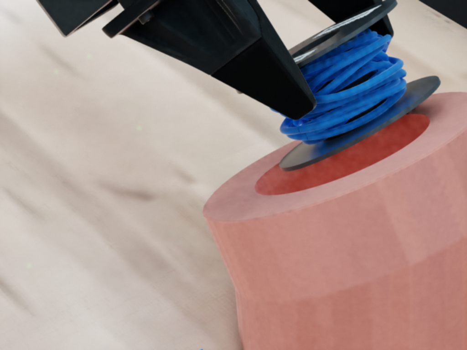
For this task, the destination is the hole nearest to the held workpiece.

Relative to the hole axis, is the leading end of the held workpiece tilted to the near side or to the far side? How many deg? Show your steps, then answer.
If it were straight, the held workpiece would be seen about 78° from end-on
It's seen about 81° from end-on
Its rear end leans 81 - 78 = 3° to the far side, so its leading end points to the near side
So: near side, 3 deg

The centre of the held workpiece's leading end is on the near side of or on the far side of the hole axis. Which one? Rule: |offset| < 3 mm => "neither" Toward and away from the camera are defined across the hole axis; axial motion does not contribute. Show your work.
Leading end at [360, 125], hole at [341, 153]
Gap along the axis ≈ 5.1 mm
Pushed straight in, it lands at [364, 136]
Its miss has a component of 6.8 px to the far side
Scale that way ≈ 0.58 px/mm
Offset = 6.8 / 0.58 = 11.7 mm
So: far side

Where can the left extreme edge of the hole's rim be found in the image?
[254, 188]

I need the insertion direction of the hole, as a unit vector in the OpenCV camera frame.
[0.38, 0.90, 0.21]

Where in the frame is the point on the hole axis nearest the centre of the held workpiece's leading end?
[336, 141]

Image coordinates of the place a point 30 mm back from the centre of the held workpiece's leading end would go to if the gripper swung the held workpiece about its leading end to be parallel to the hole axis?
[331, 54]
